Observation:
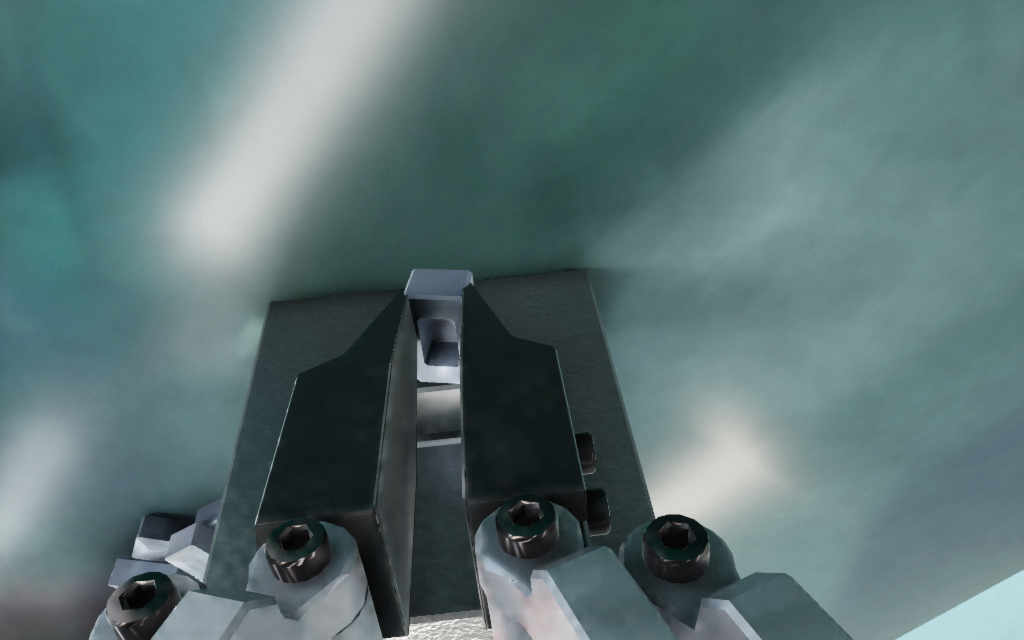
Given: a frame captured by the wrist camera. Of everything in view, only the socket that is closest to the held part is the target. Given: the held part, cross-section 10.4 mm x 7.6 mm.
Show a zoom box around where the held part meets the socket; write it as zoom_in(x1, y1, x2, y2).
zoom_in(320, 240, 600, 520)
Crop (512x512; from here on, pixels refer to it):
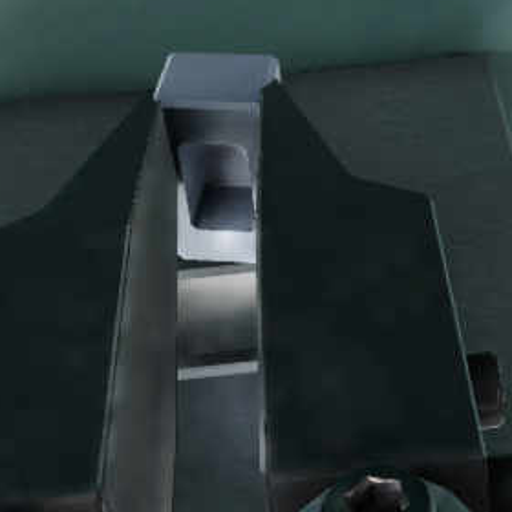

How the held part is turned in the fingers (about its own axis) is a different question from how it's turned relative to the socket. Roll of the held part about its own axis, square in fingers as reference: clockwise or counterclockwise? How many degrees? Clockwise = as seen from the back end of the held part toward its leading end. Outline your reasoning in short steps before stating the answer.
Across its leading end, its midline runs from (186, 235) to (289, 240)
Square in the fingers, that would run from (184, 243) to (290, 233)
So it's rolled about 12° clockwise
Final answer: 12° clockwise

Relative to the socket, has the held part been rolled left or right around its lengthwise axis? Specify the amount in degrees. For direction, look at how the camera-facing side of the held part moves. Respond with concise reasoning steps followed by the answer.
Across its leading end, its midline runs from (186, 235) to (289, 240)
Matched to the socket, that would run from (184, 243) to (290, 232)
So it's rolled about 12° left
Final answer: 12° left

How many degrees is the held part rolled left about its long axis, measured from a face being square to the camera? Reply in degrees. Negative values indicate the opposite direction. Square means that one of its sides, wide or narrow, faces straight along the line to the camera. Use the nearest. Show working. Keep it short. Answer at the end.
Across its leading end, its midline runs from (186, 235) to (289, 240)
Square to the camera, that would run from (184, 246) to (289, 230)
So it's rolled about 17° left
Final answer: 17

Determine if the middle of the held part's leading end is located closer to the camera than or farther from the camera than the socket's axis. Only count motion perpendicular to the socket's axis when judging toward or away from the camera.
farther

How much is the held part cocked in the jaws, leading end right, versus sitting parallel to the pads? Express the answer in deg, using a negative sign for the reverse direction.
-1

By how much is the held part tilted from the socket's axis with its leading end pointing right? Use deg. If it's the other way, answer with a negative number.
0

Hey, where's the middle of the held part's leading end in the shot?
(237, 238)

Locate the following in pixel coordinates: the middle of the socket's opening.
(227, 318)

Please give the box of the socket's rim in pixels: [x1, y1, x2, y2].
[152, 267, 304, 371]

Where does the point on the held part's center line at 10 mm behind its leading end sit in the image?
(226, 160)

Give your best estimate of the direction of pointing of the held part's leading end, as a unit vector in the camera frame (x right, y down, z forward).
[0.06, 0.77, 0.63]

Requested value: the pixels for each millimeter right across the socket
9.9

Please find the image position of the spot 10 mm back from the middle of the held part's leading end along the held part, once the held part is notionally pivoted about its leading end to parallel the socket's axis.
(225, 161)

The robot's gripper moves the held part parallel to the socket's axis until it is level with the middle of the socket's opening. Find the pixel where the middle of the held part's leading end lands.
(247, 303)

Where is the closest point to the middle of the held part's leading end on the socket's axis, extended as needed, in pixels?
(216, 253)

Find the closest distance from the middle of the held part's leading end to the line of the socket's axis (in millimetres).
2.8

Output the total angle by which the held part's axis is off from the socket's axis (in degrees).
1
